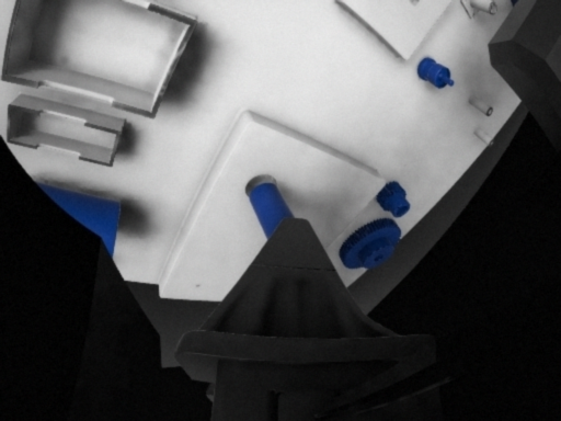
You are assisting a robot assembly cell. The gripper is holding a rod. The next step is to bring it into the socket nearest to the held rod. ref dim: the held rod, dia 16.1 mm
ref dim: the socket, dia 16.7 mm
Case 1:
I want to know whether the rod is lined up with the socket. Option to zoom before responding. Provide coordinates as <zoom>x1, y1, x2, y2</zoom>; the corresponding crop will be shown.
<zoom>210, 120, 320, 230</zoom>
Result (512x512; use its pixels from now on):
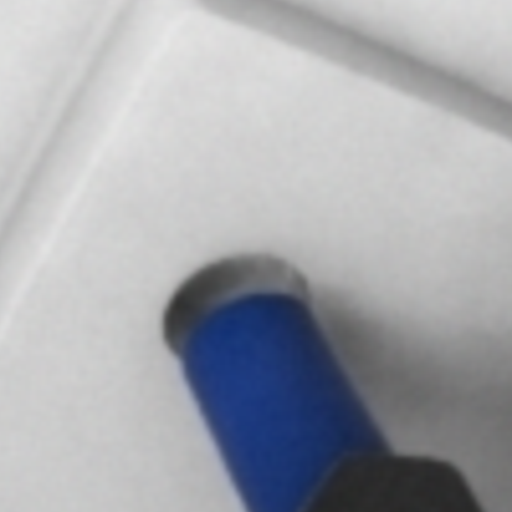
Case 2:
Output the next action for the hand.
Swing the rod's back end 4 deg to the left, pivoting on its leading end. Shift the rod 2.8 mm toward the viewer. Then push it straight in.
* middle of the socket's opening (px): (238, 315)
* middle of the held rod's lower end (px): (249, 346)
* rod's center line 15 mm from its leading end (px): (297, 438)
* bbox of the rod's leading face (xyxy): [180, 289, 316, 399]
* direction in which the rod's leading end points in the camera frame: [-0.37, -0.68, 0.64]
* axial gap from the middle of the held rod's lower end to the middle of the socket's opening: 2.3 mm
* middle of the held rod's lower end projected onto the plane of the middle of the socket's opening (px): (244, 333)
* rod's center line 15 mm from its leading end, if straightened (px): (288, 441)
